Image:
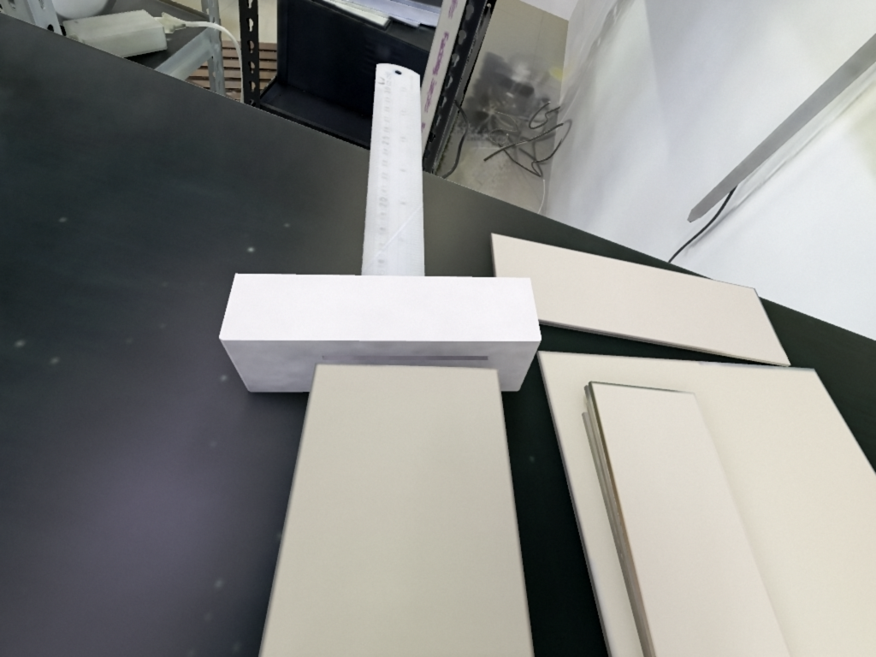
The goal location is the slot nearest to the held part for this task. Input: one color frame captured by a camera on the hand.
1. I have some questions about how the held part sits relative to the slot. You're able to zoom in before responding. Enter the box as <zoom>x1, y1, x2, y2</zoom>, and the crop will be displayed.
<zoom>170, 187, 640, 657</zoom>
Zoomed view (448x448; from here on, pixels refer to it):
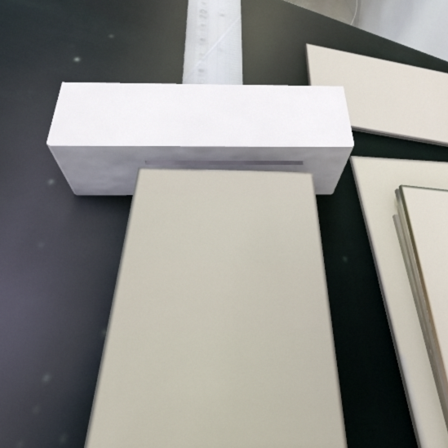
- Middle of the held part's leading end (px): (226, 171)
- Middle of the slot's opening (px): (225, 162)
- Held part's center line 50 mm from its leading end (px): (221, 348)
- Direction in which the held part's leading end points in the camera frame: [-0.02, -0.74, 0.67]

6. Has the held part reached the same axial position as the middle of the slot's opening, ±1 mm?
No
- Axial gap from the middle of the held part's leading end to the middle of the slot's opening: 10.1 mm
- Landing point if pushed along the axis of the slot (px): (226, 143)

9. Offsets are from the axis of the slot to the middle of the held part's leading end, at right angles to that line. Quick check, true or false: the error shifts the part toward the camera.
True

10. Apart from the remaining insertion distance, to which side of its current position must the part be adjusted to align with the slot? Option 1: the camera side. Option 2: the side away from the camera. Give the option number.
2

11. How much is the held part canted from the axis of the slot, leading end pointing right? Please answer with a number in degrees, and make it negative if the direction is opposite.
2

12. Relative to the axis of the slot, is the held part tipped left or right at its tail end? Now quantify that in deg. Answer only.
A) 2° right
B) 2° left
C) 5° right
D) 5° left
B

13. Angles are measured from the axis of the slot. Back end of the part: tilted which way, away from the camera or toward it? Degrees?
Toward the camera, 8°

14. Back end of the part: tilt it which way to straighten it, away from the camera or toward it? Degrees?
Away from the camera, 8°
